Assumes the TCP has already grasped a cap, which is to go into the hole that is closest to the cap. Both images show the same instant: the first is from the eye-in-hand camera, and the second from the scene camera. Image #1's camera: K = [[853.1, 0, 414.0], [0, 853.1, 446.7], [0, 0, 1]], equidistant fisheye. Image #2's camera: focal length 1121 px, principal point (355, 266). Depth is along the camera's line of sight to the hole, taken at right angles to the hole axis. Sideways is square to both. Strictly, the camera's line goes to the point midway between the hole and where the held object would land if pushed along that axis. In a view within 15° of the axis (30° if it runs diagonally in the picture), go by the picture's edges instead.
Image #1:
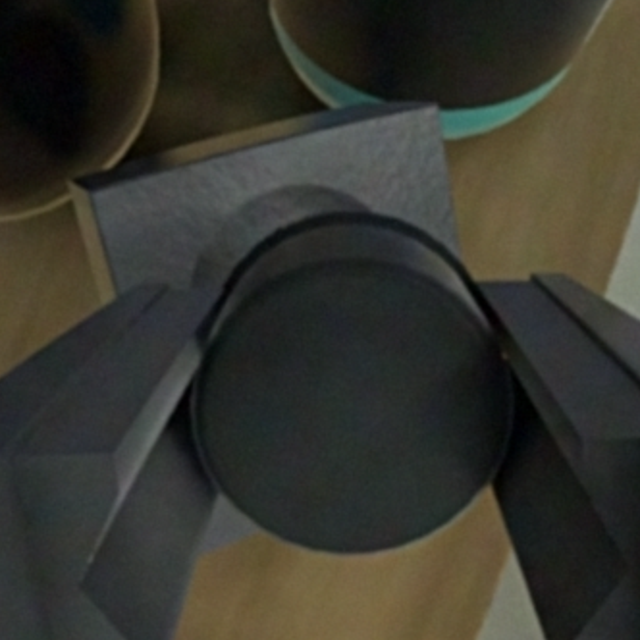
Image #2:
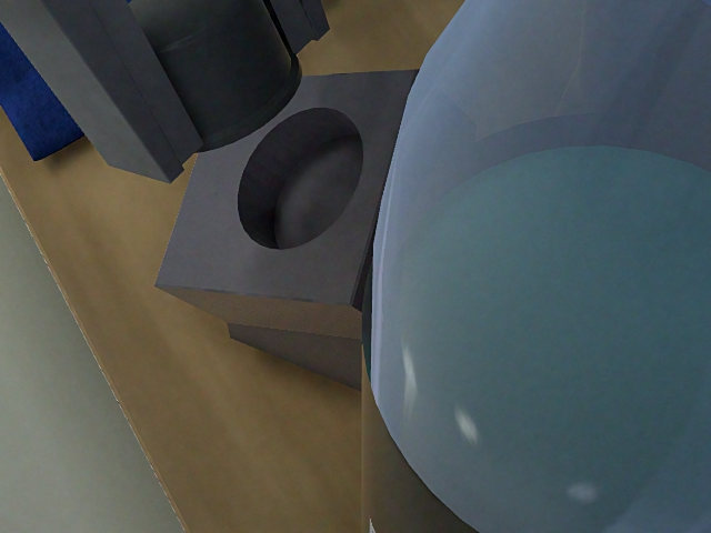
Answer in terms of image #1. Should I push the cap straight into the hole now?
Not yet. Swing the cap's rear end 14° up in the image and 19° away from the camera, pivoting on its leading end. Move the cap 2.9 mm up in the image and 4.4 mm away from the camera. Then push it straight in.
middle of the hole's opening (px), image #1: (300, 299)
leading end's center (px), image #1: (349, 350)
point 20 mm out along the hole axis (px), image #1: (349, 326)
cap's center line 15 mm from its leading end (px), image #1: (351, 388)
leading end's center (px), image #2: (226, 99)
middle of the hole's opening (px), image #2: (298, 177)
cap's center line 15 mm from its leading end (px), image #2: (197, 46)
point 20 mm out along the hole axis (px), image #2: (248, 142)
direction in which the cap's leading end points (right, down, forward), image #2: [0.36, 0.69, 0.63]
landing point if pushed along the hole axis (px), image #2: (307, 158)
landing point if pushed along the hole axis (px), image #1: (271, 303)
